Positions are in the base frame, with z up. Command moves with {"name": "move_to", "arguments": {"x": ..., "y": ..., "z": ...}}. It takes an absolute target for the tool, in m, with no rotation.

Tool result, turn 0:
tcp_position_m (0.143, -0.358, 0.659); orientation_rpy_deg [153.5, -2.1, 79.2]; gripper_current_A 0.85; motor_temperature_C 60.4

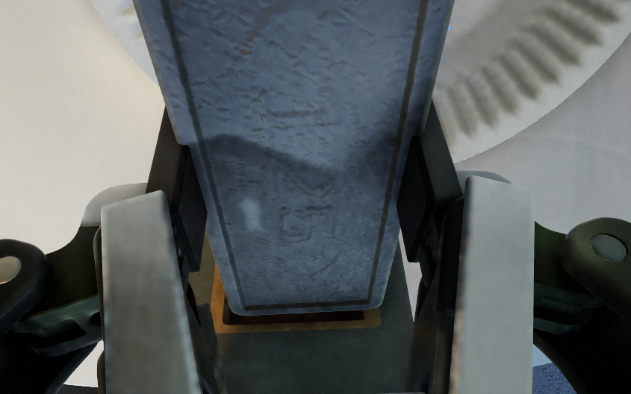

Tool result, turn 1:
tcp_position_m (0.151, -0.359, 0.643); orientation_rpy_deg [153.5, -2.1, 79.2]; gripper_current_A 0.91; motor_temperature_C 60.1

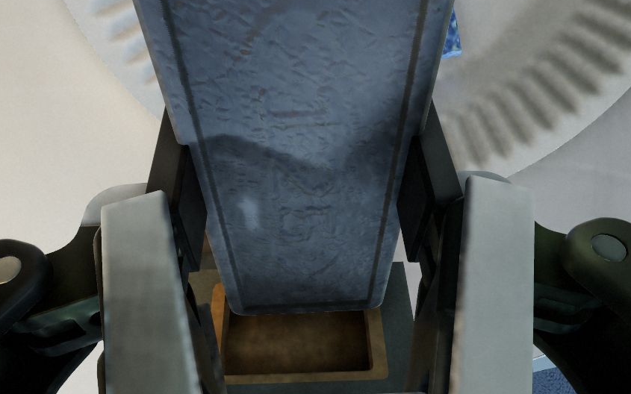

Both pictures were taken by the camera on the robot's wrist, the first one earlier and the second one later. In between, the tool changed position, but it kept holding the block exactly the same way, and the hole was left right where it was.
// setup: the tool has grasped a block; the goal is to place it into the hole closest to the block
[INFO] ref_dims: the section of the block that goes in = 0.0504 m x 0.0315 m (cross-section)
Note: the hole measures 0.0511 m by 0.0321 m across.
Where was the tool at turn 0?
(0.143, -0.358, 0.659)
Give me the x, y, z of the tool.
(0.151, -0.359, 0.643)
